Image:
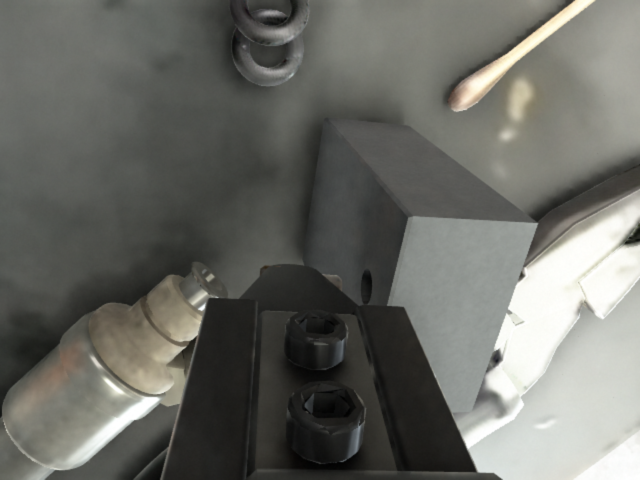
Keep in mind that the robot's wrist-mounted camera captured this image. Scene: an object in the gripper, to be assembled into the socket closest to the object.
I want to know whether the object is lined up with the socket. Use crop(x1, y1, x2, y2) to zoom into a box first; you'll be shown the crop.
crop(300, 240, 400, 340)
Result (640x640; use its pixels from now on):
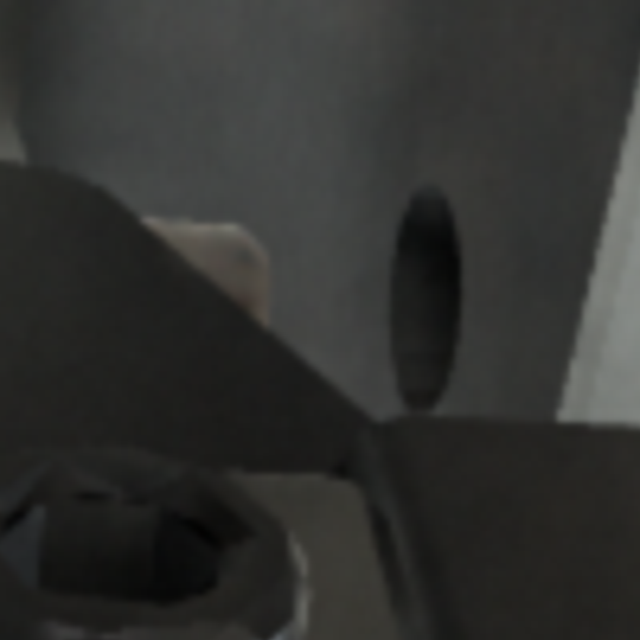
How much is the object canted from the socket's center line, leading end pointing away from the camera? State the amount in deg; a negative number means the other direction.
-12
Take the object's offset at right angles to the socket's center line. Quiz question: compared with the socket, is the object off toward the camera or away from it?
Away from it
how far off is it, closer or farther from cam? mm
farther, 4.0 mm
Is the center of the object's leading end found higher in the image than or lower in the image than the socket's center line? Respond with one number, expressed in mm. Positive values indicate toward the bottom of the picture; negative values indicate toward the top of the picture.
0.2
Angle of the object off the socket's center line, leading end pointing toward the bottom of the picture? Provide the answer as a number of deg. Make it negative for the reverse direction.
1
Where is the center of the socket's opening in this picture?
(424, 300)
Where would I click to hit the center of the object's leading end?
(266, 307)
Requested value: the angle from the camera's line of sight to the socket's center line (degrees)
70
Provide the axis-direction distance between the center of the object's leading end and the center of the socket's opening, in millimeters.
2.8
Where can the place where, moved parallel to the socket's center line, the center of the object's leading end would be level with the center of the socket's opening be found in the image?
(371, 309)
